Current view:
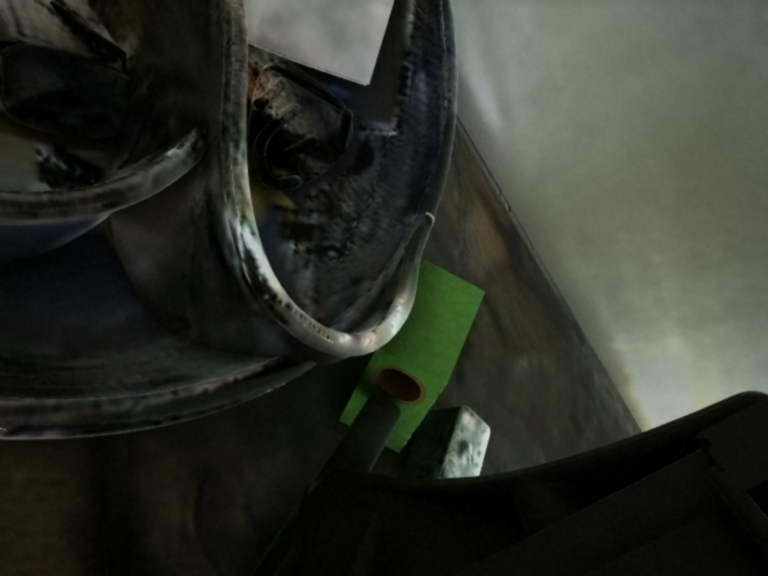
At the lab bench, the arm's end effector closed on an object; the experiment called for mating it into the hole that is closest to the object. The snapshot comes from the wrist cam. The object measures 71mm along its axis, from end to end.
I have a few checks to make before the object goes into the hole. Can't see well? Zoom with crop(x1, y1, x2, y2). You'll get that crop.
crop(290, 330, 460, 500)
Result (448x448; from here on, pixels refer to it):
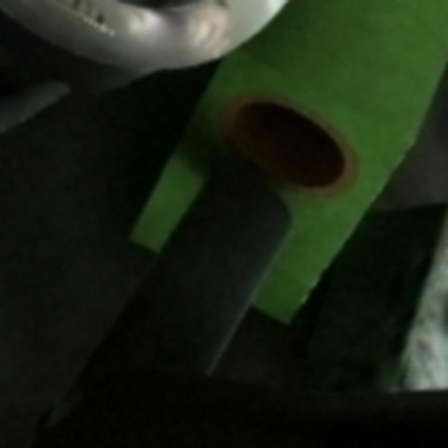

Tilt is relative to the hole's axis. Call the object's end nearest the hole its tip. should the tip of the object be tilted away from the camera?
yes

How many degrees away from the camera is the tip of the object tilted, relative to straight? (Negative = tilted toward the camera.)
-4°

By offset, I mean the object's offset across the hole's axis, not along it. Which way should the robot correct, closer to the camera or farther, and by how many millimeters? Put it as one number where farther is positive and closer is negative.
-9.3 mm
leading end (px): [254, 196]
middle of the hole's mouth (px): [287, 145]
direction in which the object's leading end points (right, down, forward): [0.45, -0.61, 0.66]
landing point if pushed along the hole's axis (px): [258, 188]
